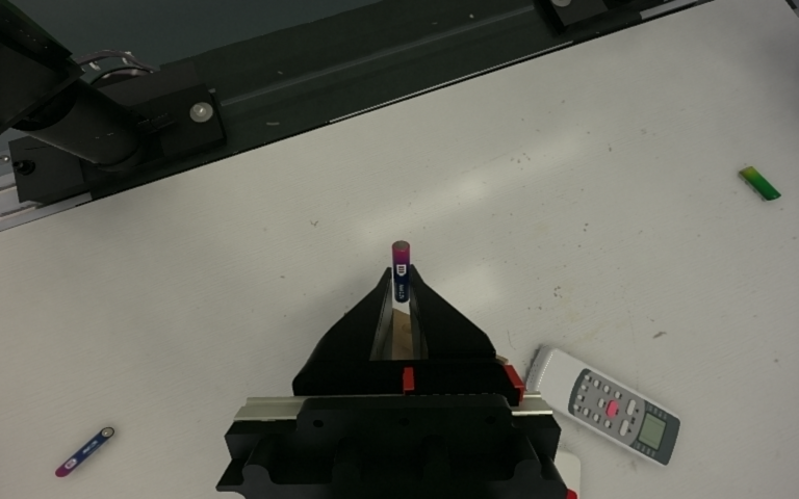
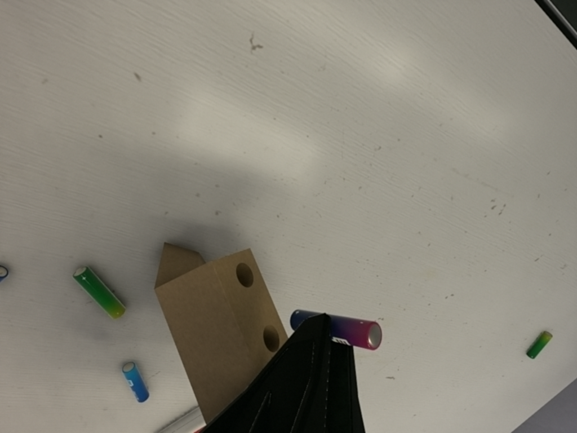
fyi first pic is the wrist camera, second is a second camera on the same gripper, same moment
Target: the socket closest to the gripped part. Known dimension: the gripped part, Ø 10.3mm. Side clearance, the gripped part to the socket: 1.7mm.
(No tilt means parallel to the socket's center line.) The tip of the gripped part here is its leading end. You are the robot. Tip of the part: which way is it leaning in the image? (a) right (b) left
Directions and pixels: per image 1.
a

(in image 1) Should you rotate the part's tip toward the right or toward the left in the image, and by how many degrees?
Toward the left, 3°

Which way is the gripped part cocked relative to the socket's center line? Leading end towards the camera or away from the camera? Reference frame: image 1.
away

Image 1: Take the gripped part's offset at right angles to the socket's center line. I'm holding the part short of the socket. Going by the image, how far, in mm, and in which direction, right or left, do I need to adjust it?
7.9 mm, right

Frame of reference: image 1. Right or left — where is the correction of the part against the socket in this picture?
Right
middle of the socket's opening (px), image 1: (411, 328)
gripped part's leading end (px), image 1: (402, 298)
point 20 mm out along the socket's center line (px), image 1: (413, 301)
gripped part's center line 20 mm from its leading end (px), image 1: (401, 277)
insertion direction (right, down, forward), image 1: [-0.07, 0.98, 0.21]
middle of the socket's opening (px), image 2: (271, 338)
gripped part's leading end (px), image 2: (295, 319)
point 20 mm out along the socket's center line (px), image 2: (303, 328)
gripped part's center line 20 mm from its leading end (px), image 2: (326, 326)
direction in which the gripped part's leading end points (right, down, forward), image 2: [-0.64, 0.13, 0.75]
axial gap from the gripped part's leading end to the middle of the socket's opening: 20.8 mm
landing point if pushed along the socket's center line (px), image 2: (262, 330)
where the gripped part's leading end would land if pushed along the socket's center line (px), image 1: (400, 327)
